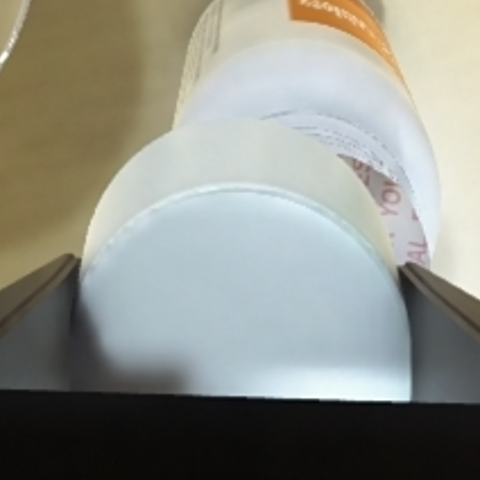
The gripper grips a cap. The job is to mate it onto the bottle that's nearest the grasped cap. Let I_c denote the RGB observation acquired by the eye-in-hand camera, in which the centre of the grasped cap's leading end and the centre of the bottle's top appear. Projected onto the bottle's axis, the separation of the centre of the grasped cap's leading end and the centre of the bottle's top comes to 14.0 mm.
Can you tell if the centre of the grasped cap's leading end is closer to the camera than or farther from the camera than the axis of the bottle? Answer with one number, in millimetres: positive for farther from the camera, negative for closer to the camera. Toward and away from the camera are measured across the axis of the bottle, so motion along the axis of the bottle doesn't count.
-6.9

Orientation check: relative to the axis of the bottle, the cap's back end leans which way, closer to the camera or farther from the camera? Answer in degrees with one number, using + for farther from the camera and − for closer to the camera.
5

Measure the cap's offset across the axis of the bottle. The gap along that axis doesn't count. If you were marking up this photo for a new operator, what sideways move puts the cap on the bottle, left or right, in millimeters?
Right, 10.4 mm

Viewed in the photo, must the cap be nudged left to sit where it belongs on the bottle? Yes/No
No

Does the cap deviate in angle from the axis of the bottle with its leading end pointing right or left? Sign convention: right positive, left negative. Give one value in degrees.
-1

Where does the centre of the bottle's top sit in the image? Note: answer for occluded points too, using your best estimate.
(308, 269)

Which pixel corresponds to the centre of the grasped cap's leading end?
(237, 273)

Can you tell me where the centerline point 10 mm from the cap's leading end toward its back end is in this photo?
(238, 323)

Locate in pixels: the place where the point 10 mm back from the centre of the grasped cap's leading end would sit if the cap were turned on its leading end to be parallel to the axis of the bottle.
(236, 316)

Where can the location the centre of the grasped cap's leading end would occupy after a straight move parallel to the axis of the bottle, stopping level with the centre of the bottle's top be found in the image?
(239, 222)

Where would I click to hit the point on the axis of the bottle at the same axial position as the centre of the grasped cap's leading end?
(313, 325)

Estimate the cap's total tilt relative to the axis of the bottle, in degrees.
5
